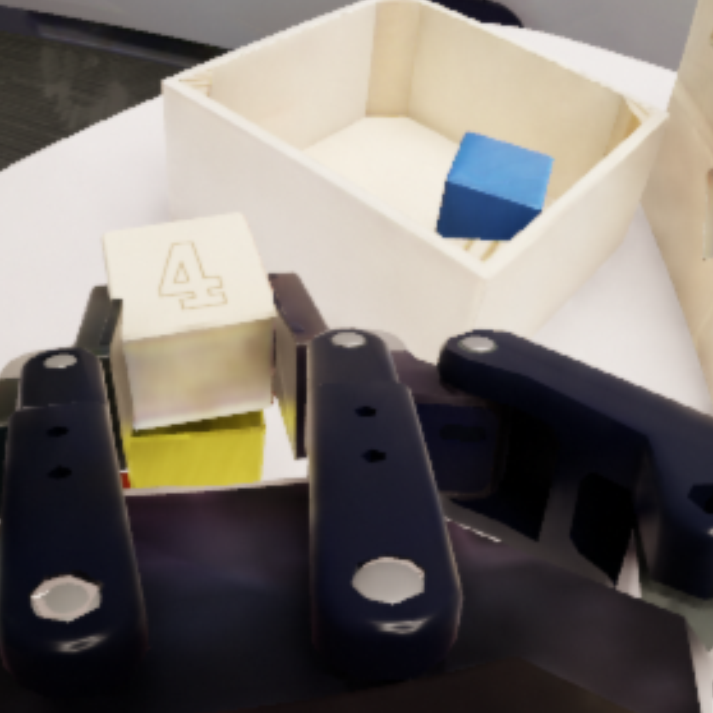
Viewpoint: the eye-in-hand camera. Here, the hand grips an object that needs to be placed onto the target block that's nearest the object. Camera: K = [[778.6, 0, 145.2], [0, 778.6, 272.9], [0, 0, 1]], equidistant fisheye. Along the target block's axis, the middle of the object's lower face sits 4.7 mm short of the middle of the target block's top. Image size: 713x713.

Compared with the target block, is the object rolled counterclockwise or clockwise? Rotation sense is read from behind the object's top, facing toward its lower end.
Counterclockwise
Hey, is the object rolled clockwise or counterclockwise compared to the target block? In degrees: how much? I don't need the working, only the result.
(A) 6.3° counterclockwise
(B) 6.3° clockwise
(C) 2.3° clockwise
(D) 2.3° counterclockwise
A
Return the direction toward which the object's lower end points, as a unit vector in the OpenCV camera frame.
[0.09, 0.72, 0.69]
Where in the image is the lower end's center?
[191, 366]
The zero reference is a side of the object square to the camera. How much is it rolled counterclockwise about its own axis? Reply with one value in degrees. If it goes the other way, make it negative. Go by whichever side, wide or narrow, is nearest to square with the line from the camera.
7.2
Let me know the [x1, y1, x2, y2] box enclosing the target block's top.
[120, 323, 267, 441]
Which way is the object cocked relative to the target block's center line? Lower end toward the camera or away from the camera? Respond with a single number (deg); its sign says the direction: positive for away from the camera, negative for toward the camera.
0.9
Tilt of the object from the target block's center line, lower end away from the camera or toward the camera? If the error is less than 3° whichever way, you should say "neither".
neither
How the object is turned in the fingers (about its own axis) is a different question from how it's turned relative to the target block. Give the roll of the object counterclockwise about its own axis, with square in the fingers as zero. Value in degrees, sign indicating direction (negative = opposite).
7.2
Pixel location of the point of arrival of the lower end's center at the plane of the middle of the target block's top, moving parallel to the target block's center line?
[192, 380]
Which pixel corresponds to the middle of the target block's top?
[190, 379]
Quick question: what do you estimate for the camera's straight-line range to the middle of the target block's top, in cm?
17.0 cm
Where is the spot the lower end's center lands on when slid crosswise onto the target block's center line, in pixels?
[189, 365]
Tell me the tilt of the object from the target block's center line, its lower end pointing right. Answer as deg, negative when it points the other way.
0.8
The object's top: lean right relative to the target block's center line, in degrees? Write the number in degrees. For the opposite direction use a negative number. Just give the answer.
-0.8
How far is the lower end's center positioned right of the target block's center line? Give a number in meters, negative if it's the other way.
0.0005
